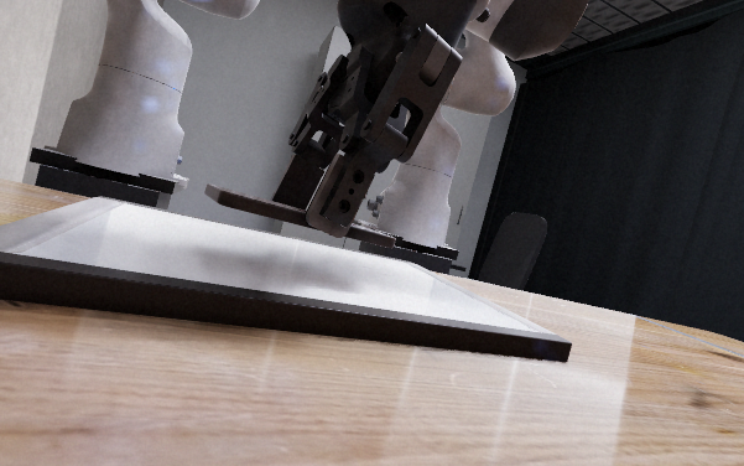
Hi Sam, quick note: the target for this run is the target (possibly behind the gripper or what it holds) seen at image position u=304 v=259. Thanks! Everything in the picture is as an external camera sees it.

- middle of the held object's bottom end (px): (299, 221)
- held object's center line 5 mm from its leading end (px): (301, 213)
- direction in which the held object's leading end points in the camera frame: [-0.28, 0.96, -0.02]
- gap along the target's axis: 27.6 mm
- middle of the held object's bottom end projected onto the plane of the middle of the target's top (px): (286, 268)
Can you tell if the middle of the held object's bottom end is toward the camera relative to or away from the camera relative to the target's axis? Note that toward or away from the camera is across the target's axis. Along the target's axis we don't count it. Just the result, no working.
toward
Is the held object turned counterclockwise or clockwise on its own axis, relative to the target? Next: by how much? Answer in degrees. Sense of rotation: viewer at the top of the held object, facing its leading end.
counterclockwise, 7°
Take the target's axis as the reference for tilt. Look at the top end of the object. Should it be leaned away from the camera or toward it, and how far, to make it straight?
Toward the camera, 2 degrees
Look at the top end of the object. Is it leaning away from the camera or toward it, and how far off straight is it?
Away from the camera, 2 degrees
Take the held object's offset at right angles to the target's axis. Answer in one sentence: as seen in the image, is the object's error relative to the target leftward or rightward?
Its error is leftward.
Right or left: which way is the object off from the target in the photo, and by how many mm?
Left, 9.3 mm
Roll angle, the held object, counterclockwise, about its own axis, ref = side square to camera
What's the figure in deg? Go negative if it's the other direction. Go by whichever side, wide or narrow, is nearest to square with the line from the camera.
19
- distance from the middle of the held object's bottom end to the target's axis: 42.7 mm
